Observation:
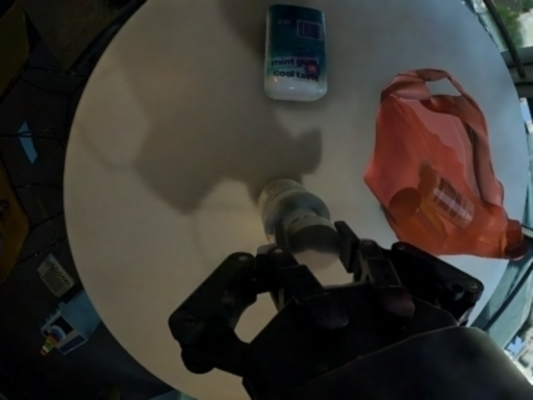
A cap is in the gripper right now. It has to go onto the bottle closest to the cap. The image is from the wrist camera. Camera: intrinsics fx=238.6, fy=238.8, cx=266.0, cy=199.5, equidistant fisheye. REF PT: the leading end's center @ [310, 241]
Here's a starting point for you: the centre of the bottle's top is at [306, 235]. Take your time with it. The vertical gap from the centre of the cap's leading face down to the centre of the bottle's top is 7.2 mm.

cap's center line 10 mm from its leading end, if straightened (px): [314, 247]
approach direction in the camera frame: [-0.12, -0.24, 0.96]
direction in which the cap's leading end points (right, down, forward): [-0.03, -0.35, 0.94]

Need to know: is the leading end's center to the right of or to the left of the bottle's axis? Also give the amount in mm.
right, 1.1 mm
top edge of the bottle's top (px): [307, 215]
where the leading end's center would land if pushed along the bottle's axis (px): [307, 237]

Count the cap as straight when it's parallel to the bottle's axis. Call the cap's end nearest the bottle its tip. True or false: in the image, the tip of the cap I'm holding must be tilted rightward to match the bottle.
False
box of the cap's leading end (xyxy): [282, 215, 337, 263]

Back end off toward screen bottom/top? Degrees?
Toward screen bottom, 6.8°

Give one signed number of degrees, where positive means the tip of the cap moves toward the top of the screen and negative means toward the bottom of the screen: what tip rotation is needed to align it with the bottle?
-6.8
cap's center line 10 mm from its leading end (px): [313, 248]
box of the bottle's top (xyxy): [285, 215, 326, 254]
